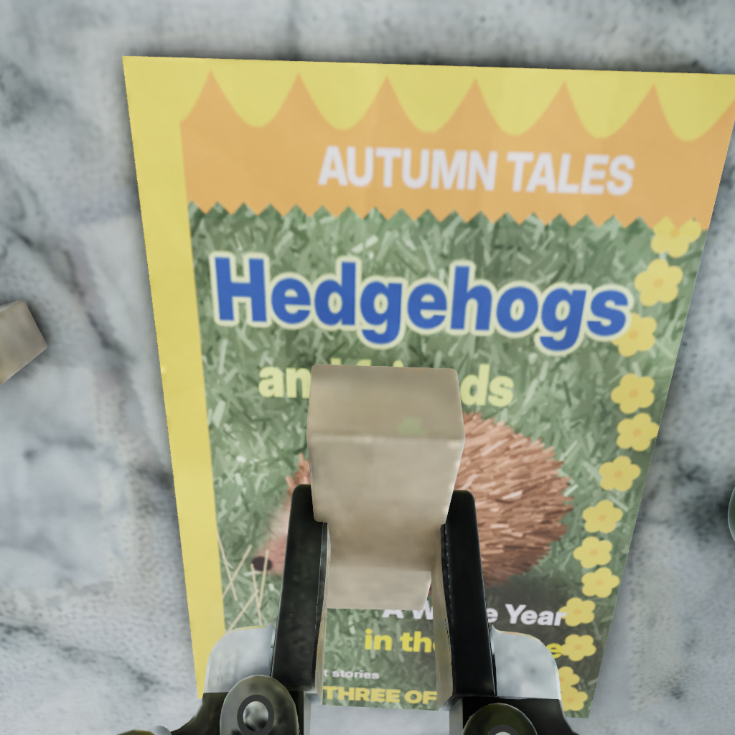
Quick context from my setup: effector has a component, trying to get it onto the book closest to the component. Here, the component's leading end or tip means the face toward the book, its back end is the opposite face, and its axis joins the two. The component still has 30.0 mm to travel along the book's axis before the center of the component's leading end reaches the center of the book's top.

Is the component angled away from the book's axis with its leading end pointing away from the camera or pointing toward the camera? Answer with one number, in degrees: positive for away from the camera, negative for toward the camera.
-26

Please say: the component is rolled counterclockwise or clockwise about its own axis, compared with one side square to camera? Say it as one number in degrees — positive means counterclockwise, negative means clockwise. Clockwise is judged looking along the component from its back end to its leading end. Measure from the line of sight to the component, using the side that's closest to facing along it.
-2

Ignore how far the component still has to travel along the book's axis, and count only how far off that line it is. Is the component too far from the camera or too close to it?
Too close to the camera, by 14.0 mm.

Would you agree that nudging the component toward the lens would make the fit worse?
Yes

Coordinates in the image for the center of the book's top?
[404, 459]

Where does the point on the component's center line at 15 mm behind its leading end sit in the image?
[377, 541]

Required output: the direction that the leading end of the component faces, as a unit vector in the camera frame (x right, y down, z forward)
[0.01, -0.75, 0.66]

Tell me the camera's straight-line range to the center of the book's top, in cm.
17.0 cm

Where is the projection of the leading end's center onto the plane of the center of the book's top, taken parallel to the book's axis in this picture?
[379, 413]
